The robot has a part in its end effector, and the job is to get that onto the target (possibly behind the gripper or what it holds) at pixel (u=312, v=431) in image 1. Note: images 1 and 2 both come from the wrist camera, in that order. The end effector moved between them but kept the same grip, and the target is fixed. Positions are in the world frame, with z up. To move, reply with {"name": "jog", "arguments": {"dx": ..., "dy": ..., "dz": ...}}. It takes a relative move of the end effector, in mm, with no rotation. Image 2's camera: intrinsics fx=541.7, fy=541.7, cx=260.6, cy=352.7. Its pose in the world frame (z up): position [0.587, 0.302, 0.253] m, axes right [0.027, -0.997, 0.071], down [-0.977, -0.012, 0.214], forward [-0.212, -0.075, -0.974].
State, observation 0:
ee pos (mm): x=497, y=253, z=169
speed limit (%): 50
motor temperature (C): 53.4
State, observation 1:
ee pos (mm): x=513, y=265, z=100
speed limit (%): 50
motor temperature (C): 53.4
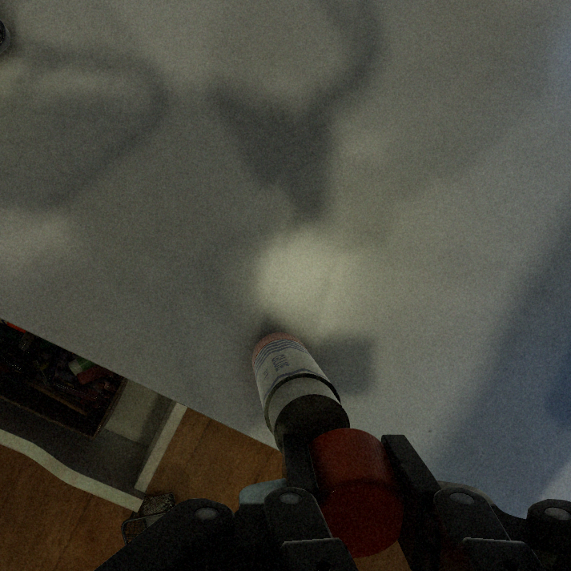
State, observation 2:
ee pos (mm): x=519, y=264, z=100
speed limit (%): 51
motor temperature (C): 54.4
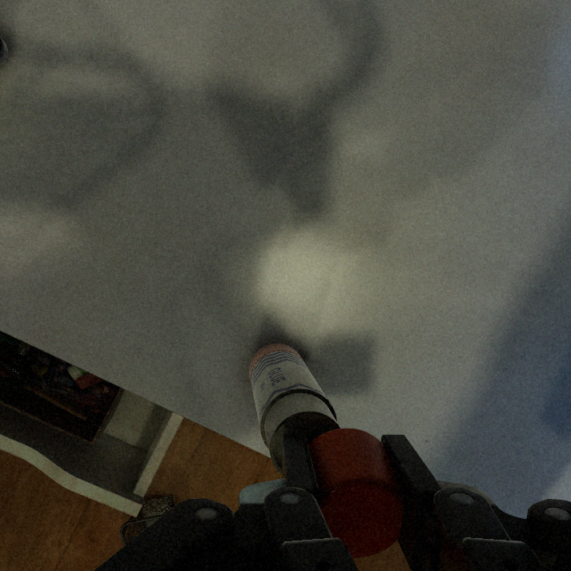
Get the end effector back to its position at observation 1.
{"name": "jog", "arguments": {"dx": -6, "dy": 1, "dz": 0}}
